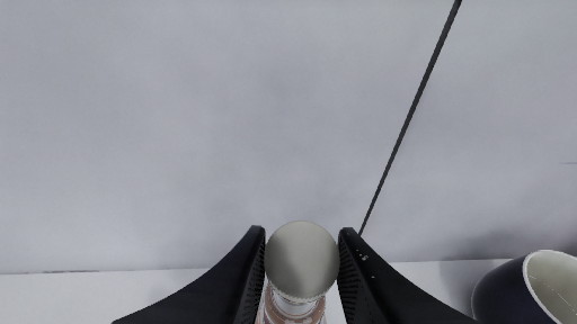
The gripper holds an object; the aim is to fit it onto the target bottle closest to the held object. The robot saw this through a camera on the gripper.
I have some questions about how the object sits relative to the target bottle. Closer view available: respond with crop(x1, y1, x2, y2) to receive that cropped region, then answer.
crop(220, 184, 360, 324)
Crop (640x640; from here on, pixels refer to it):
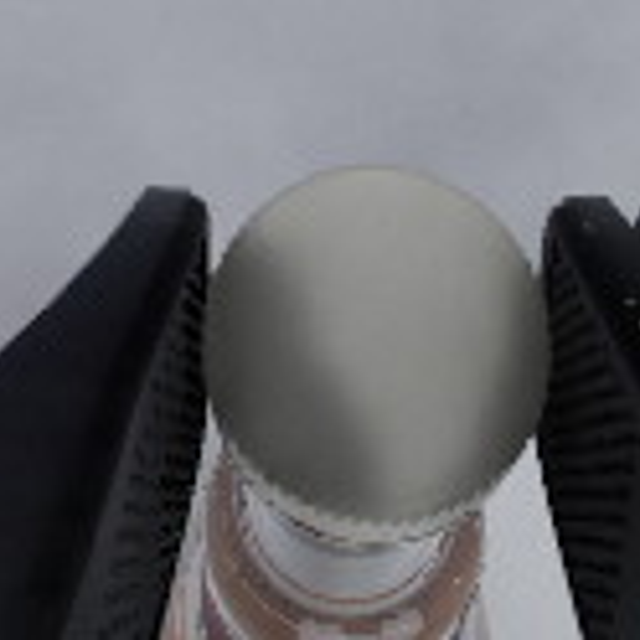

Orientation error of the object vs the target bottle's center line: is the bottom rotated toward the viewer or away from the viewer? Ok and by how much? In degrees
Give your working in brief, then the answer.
Bottom at [370, 368]
10 mm back along its center line: [374, 343]
If it were straight, that would be at [377, 320]
The difference has a component of 21.6 px toward the viewer
At about 10.27 px/mm, that's 21.6 / 10.27 = 2.1 mm
Its top leans asin(2.1 / 10) = 12° that way, so its bottom points away from the viewer
Answer: away, 12 degrees

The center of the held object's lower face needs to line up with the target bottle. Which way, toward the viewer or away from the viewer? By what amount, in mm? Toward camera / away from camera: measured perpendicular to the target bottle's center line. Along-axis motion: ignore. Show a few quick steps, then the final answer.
Bottom at [370, 368], target bottle at [354, 440]
Gap along the axis ≈ 27.6 mm
Pushed straight on, it lands at [353, 474]
Its miss has a component of 33.7 px toward the viewer
Scale that way ≈ 8.84 px/mm
Offset = 33.7 / 8.84 = 3.8 mm
Answer: away, 3.8 mm

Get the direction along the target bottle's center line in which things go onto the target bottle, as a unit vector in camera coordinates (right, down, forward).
[-0.04, 0.71, 0.70]

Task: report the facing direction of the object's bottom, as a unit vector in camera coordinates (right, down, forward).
[0.00, 0.55, 0.84]
